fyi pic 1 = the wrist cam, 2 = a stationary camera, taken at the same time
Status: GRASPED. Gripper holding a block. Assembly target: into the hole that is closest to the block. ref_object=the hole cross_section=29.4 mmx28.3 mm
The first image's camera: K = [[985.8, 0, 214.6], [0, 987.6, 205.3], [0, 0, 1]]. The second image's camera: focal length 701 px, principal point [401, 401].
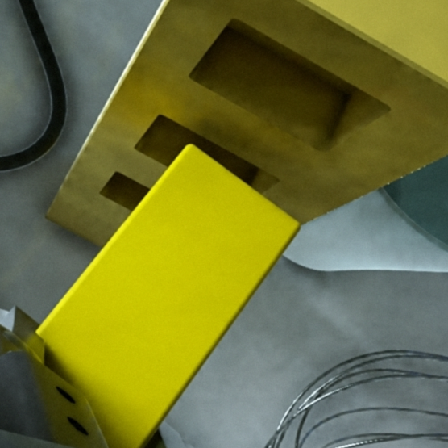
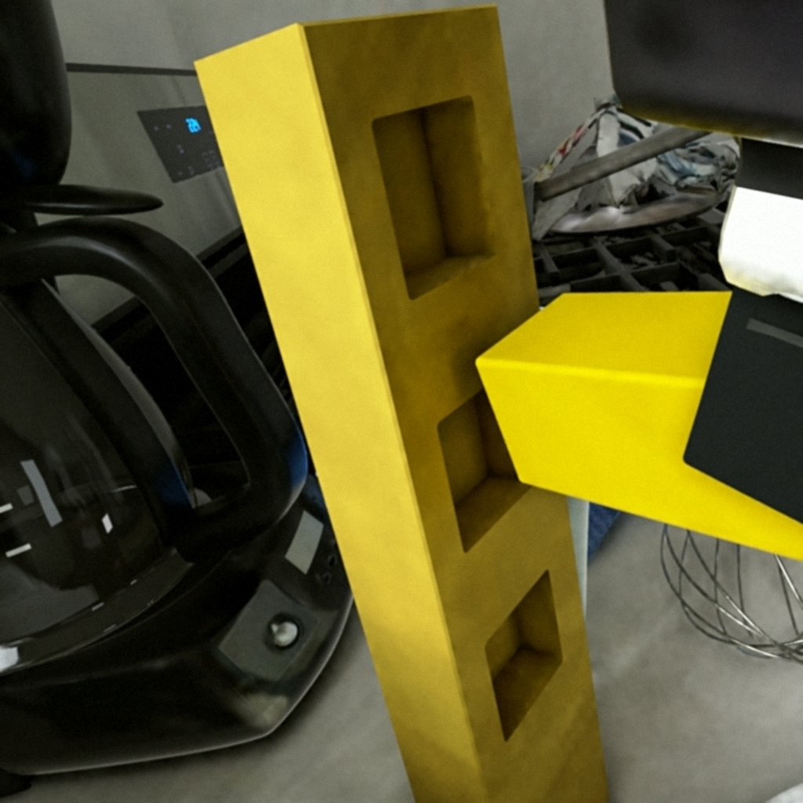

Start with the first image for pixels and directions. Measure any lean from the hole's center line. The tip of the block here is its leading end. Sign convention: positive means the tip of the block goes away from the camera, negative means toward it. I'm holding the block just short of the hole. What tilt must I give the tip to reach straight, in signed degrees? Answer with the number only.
-6

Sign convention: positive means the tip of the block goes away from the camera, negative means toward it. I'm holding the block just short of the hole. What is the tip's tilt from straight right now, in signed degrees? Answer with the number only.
6

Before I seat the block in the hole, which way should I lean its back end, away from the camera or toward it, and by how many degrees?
Away from the camera, by 6 degrees.

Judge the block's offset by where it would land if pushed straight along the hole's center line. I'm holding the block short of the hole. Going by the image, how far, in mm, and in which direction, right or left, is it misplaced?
9 mm, right

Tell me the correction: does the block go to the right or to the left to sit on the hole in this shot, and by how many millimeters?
To the left, 9 millimeters

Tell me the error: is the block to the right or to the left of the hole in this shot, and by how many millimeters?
To the right, 9 millimeters

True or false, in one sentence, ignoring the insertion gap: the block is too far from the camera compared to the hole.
False, it is not too far from the camera.

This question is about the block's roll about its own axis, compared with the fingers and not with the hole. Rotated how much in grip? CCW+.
+14°

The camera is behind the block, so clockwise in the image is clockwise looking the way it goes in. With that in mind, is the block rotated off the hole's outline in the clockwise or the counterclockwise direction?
It's rotated off in the counterclockwise direction.

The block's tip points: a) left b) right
b

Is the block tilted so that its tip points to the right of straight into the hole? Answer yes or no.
yes
